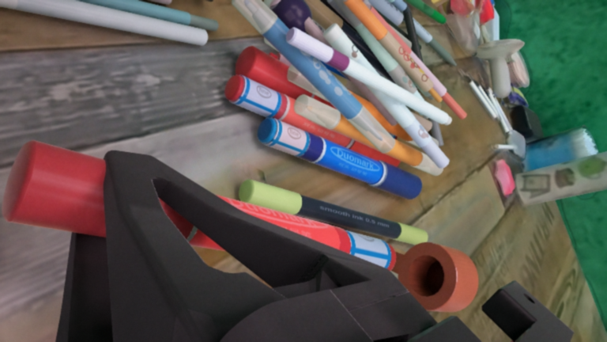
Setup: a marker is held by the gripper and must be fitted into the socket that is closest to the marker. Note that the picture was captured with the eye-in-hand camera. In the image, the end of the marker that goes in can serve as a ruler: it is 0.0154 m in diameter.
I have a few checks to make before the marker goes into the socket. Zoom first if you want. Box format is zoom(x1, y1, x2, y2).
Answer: zoom(320, 182, 480, 342)
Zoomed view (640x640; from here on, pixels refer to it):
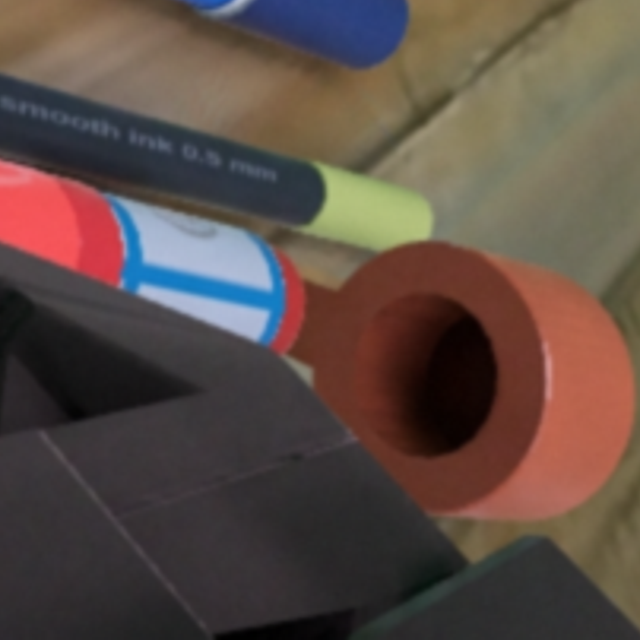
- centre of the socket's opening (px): (423, 374)
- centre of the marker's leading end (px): (257, 305)
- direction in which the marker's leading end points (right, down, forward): [0.71, 0.25, 0.65]
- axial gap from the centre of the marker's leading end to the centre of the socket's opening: 36.0 mm
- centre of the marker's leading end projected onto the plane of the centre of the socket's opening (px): (428, 338)
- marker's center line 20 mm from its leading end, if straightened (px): (144, 283)
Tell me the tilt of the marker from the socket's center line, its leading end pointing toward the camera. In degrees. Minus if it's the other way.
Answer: 0.3
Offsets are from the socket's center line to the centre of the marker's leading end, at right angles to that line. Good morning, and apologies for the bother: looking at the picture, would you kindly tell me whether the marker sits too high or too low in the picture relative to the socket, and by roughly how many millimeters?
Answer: Too high, by 4.4 mm
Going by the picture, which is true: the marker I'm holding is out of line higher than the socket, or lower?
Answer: higher
